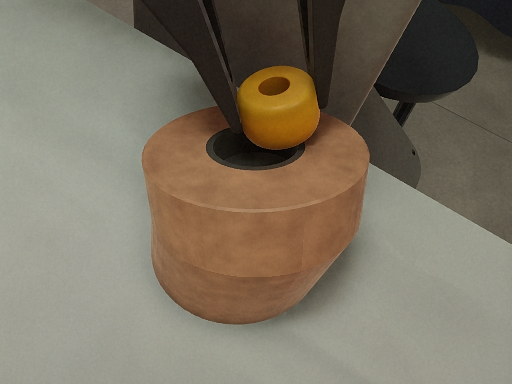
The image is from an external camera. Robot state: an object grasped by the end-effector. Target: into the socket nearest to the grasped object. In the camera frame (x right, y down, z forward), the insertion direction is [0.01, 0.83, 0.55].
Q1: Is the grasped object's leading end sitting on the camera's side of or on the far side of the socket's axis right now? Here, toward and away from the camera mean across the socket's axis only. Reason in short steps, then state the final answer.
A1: Leading end at (282, 127), socket at (255, 145)
Gap along the axis ≈ 3.4 mm
Pushed straight in, it lands at (281, 136)
Its miss has a component of 9.1 px away from the camera
Scale that way ≈ 1.27 px/mm
Offset = 9.1 / 1.27 = 7.2 mm
So: Far side
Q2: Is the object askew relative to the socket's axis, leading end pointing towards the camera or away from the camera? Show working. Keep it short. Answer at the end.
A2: If it were straight, the object would be seen about 64° from end-on
It's seen about 50° from end-on
Its tail end leans 64 - 50 = 14° towards the camera, so its leading end points away from the camera
So: Away
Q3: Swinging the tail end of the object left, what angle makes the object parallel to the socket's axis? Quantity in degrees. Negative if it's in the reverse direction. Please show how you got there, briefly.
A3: Leading end at (282, 127)
10 mm back along its center line: (277, 105)
If it were straight, that would be at (282, 101)
The difference has a component of 5.0 px left
At about 2.87 px/mm, that's 5.0 / 2.87 = 1.7 mm
Its tail end leans asin(1.7 / 10) = 10° that way, so its leading end points right
So: -10
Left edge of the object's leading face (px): (247, 132)
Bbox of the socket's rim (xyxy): [212, 126, 298, 166]
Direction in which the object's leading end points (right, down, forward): [0.19, 0.66, 0.73]
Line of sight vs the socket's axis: 62 degrees
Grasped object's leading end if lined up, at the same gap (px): (255, 136)
